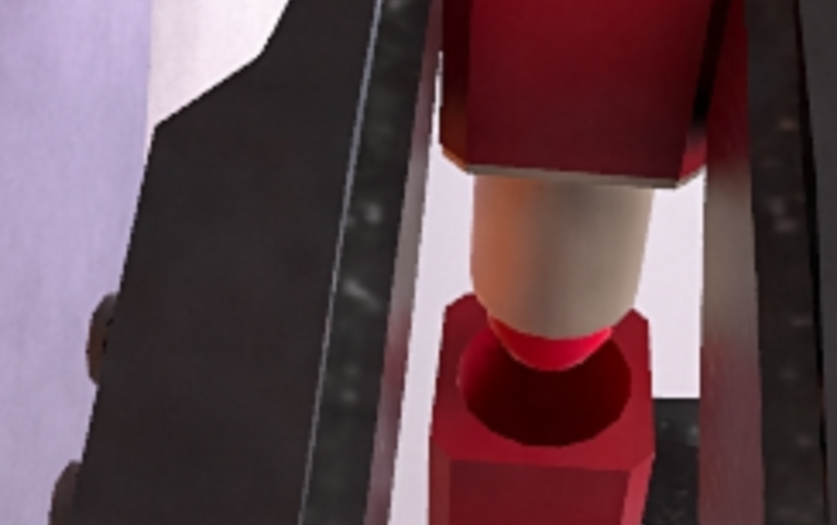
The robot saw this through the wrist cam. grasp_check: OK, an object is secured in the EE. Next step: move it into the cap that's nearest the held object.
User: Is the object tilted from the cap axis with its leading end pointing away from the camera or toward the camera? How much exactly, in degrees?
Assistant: Toward, 1°
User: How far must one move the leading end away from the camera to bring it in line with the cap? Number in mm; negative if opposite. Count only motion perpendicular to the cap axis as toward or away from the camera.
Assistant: -1.9
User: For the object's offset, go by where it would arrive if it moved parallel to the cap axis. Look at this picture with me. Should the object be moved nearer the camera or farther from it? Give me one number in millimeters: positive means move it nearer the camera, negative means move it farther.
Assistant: +1.9 mm
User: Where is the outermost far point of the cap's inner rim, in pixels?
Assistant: (551, 312)
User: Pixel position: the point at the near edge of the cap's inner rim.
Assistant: (537, 447)
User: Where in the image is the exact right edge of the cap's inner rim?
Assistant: (632, 385)
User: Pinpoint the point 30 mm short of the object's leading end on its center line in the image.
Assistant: (574, 96)
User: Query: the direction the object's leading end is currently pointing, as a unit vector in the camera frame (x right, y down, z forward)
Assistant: [-0.07, 0.77, 0.63]
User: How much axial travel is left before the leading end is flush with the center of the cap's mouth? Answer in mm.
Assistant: 2.4 mm
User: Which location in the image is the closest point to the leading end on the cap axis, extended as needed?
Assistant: (546, 360)
